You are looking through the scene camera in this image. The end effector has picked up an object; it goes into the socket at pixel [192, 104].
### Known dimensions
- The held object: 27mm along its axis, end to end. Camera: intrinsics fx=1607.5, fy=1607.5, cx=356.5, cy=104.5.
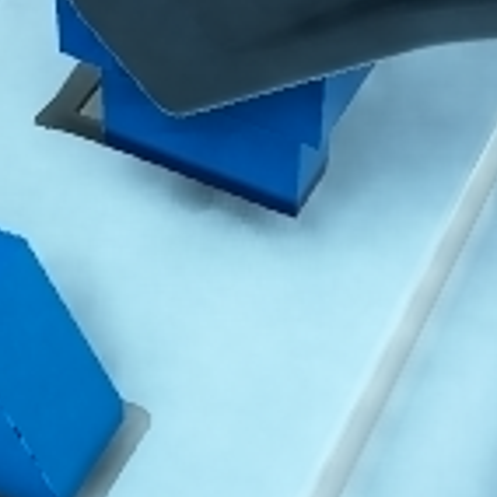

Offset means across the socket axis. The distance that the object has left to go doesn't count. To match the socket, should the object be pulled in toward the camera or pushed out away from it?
Pushed out
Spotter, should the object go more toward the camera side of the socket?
No
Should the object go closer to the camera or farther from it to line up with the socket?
Farther
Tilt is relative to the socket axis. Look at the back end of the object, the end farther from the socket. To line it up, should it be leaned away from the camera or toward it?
Away
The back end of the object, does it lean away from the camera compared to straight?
No
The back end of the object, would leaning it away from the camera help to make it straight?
Yes
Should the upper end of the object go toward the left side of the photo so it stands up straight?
Yes
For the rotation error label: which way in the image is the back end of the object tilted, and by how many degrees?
Right, 3°
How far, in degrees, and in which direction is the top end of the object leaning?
3° to the right
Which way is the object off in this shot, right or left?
It's off to the right.
